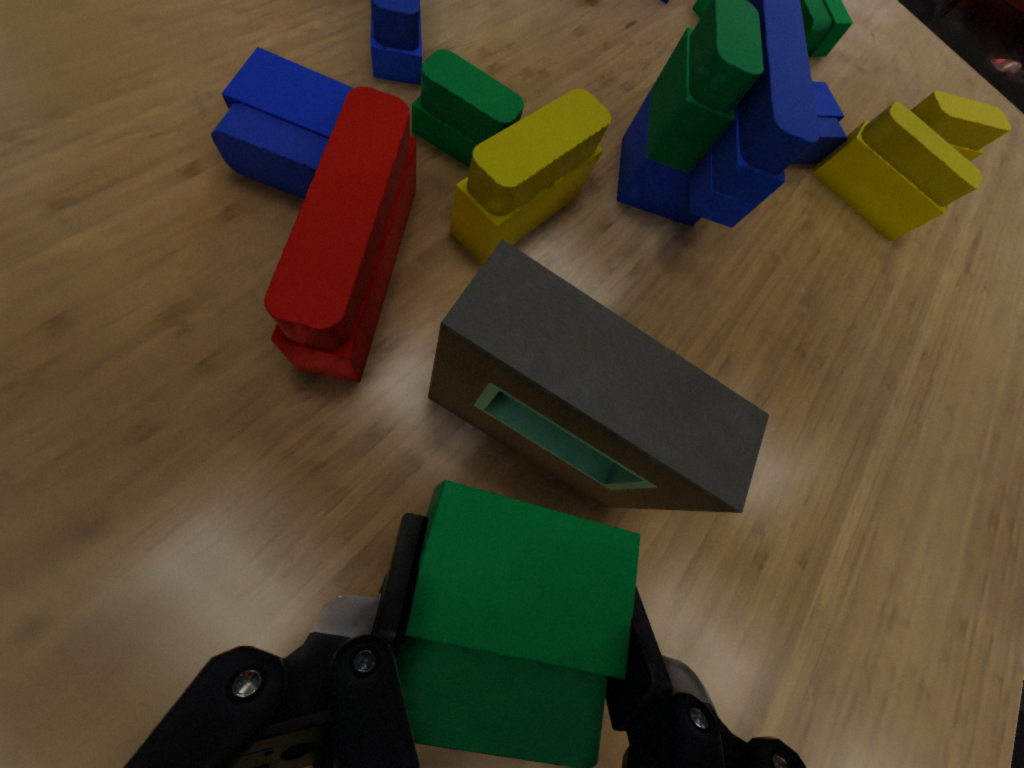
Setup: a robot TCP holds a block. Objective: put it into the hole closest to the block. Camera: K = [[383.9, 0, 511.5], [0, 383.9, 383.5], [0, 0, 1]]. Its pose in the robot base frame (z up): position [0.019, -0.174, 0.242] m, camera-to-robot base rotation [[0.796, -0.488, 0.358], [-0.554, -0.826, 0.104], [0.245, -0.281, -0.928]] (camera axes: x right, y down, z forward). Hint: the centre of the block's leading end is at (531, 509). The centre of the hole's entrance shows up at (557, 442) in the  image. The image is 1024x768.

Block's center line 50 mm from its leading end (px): (494, 690)
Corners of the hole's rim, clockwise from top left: (499, 390), (643, 481), (603, 484), (483, 409)
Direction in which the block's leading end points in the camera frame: [0.23, -0.90, 0.38]
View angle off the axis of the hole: 73°
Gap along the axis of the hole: 31.0 mm
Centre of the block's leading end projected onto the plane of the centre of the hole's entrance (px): (570, 430)
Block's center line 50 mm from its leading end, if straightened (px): (450, 671)
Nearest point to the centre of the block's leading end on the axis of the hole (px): (522, 512)

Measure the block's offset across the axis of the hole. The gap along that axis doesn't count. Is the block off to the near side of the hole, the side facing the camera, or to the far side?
near

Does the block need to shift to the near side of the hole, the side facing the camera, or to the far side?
far

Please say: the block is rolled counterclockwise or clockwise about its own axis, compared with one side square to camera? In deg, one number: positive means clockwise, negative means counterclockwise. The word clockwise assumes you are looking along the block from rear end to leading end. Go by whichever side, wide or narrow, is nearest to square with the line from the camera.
18

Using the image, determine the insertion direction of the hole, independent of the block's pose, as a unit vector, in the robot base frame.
[0.90, 0.44, 0.00]

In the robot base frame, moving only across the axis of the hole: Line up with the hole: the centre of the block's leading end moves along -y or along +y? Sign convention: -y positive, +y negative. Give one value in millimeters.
2.7

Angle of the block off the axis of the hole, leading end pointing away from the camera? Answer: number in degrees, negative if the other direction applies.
-1

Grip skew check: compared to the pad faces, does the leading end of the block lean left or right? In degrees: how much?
0°

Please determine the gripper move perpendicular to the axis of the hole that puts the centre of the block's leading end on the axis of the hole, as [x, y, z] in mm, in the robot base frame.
[1.3, -2.7, -20.4]

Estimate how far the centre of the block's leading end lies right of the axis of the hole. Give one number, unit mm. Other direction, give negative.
2.3

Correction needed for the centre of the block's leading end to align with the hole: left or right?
Left

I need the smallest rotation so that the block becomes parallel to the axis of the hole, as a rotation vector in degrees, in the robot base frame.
[1, -2, -15]
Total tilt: 15°
